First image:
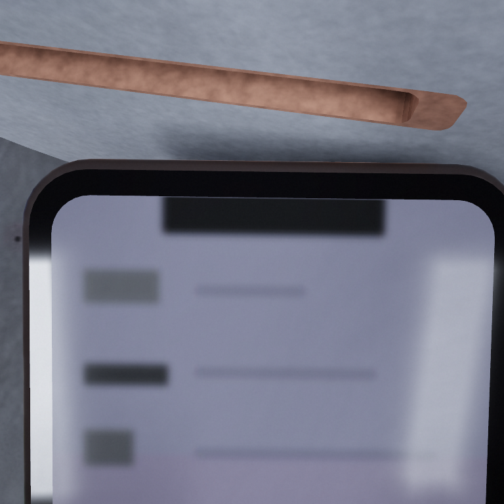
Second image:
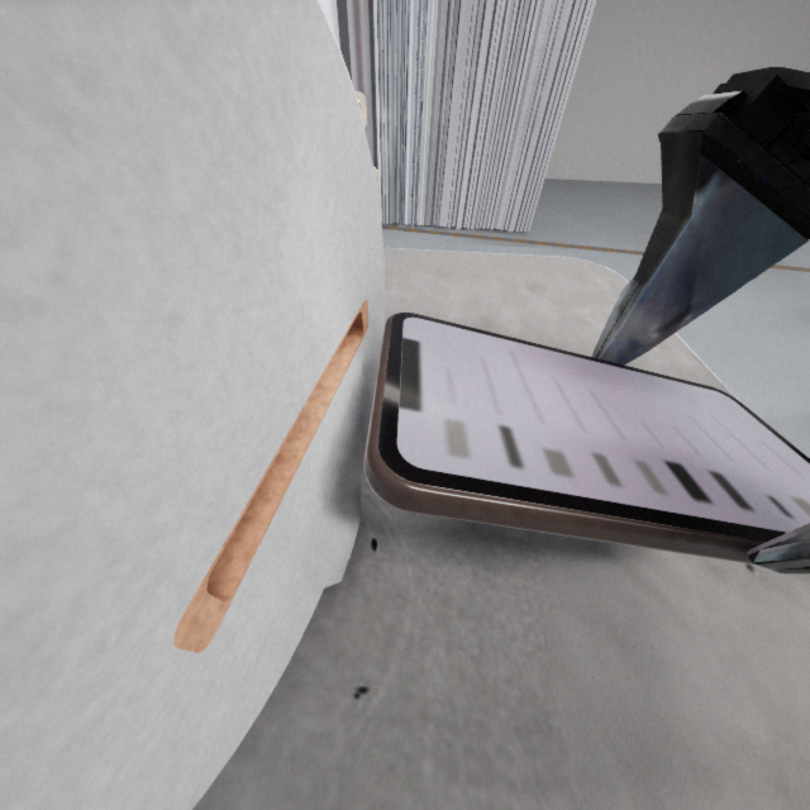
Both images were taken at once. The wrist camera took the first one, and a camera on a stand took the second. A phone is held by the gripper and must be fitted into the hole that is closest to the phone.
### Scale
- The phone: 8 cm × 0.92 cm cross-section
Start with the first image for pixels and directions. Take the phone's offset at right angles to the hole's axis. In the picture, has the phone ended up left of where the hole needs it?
No
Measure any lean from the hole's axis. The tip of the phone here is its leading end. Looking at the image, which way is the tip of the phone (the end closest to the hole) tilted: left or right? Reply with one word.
left
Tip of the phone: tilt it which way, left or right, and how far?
11° to the right
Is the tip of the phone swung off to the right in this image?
No.
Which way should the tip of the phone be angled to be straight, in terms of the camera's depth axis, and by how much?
Away from the camera, 10°
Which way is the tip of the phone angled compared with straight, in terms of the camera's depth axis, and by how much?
Toward the camera, 10°
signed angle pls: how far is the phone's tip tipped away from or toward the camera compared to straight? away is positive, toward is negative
-10°
